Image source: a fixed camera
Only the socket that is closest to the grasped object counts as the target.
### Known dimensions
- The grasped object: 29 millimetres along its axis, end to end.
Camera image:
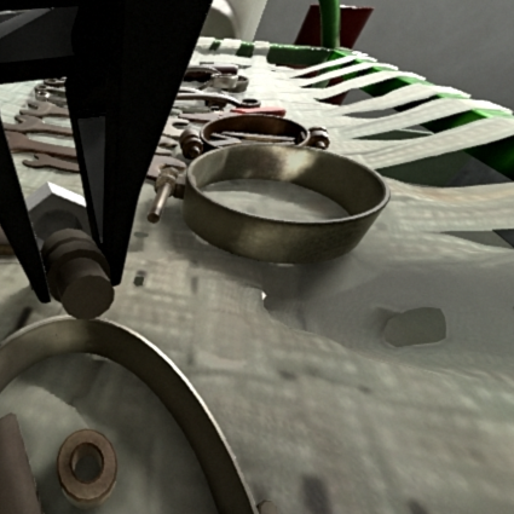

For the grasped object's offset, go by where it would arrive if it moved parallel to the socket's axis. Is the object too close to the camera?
Yes.
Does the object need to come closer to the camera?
No.
